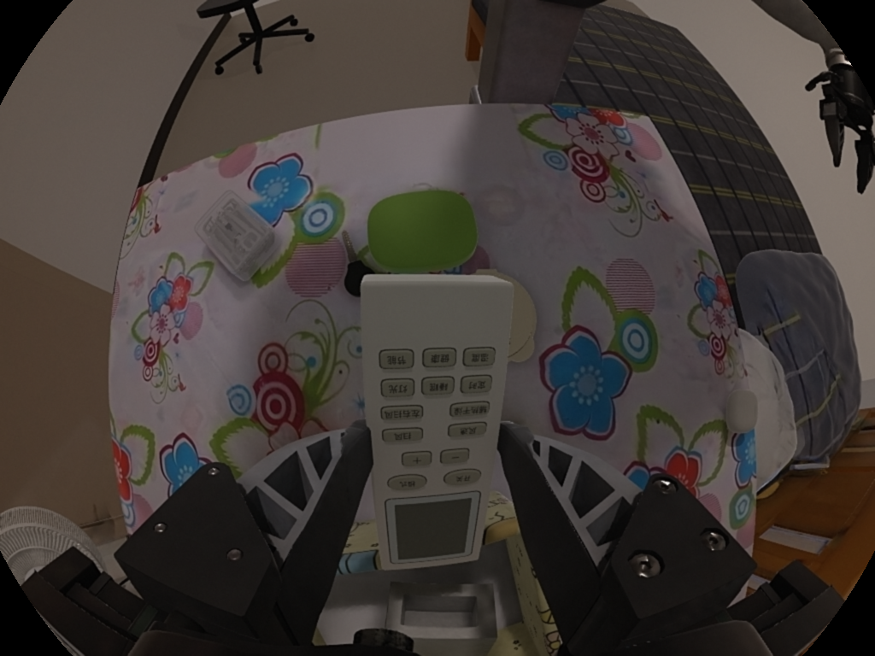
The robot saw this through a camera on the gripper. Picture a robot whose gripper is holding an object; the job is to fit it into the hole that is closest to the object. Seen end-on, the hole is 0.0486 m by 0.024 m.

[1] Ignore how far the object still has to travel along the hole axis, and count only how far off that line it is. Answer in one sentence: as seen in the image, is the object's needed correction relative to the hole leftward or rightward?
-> Its needed correction is rightward.
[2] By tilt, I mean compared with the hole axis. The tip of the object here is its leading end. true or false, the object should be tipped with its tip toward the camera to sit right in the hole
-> false
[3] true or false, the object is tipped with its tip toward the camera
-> true
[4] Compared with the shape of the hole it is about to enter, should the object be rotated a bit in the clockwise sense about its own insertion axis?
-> Yes
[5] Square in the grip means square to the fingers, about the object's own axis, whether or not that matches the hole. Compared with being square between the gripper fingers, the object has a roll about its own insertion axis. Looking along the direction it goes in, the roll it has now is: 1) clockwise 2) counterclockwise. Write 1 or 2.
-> 2
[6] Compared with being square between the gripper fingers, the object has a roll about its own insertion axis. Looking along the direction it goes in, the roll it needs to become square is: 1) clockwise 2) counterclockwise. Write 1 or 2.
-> 1
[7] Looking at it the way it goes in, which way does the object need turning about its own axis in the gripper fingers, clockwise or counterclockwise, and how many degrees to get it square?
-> 10° clockwise
